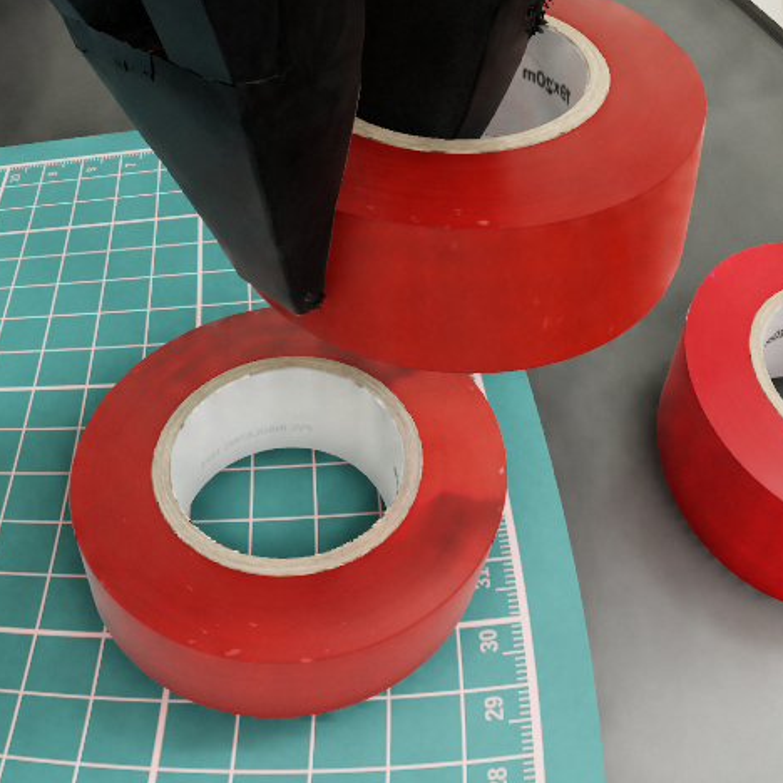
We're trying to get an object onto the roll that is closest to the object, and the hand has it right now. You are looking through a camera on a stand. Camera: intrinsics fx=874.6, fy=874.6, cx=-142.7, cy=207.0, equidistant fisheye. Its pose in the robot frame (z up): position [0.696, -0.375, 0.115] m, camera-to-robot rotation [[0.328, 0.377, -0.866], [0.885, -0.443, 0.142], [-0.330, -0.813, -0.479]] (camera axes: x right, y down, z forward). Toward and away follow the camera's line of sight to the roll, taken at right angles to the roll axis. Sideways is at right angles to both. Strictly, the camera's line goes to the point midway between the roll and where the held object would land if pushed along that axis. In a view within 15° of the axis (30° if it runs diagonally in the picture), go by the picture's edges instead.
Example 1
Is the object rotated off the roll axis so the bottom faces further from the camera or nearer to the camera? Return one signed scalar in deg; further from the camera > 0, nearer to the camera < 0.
-0.1
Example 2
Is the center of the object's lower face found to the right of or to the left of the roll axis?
Right
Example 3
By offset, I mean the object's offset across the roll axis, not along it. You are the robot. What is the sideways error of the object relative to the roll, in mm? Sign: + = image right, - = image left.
+20.7 mm
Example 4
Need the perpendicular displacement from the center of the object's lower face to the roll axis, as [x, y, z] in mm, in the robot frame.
[-3.8, -27.1, 0.0]
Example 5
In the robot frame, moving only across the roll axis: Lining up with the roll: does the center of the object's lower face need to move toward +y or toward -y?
-y
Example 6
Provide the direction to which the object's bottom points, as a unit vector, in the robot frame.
[0.02, 0.01, -1.00]
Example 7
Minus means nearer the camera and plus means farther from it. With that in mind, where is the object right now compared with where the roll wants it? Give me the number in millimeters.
+17.9 mm
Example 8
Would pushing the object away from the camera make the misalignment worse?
Yes
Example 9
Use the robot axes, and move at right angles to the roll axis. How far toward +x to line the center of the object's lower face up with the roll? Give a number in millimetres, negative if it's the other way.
-3.8
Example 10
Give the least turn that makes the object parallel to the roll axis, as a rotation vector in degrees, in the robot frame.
[-1, 1, 0]
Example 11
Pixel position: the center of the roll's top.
(288, 452)
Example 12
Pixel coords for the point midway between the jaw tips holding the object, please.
(332, 228)
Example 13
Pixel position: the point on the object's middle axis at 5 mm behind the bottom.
(455, 169)
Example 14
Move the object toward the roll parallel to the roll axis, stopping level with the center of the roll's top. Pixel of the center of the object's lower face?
(440, 361)
